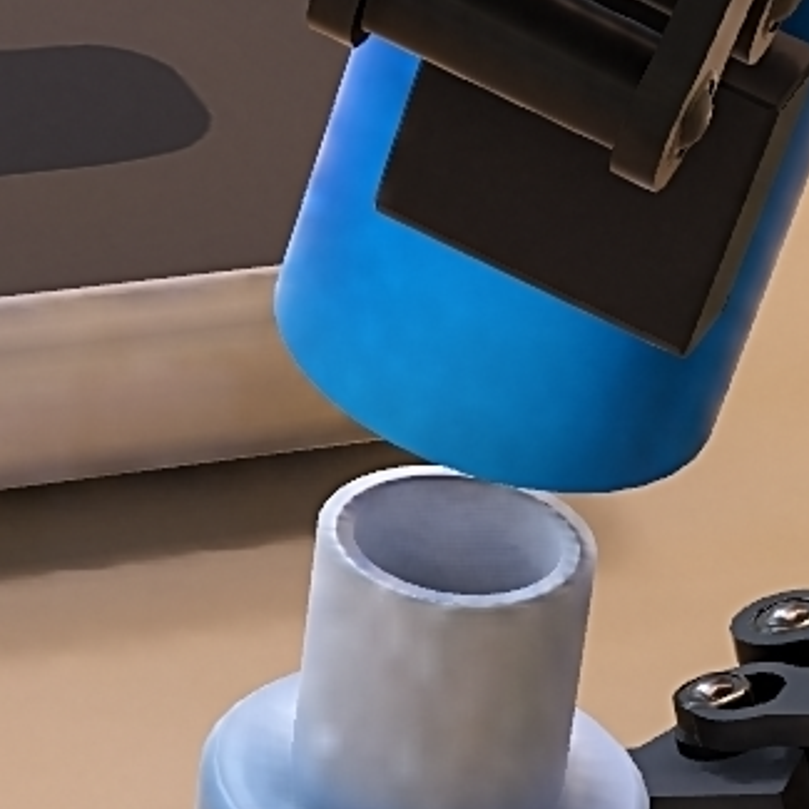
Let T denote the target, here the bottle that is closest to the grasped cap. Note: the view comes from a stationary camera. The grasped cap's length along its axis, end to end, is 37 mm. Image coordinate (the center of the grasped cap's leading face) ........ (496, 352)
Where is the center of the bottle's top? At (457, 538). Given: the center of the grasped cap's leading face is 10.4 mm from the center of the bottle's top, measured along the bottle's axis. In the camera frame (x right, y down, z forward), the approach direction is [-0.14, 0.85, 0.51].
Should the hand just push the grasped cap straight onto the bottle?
Not yet. Tilt the grasped cap's tail end 10° to the left and 3° further from the camera, pivoting on its leading end. Shift the grasped cap 0.8 mm to the left and 3.5 mm nearer to the camera. Then push it straight on.
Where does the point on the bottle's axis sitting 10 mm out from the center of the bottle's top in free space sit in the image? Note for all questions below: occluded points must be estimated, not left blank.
(477, 387)
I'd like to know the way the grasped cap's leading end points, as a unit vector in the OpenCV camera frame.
[-0.31, 0.78, 0.54]
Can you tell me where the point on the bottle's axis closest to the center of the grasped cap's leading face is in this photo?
(478, 380)
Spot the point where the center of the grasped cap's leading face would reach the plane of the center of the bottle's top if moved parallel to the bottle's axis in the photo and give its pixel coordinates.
(475, 509)
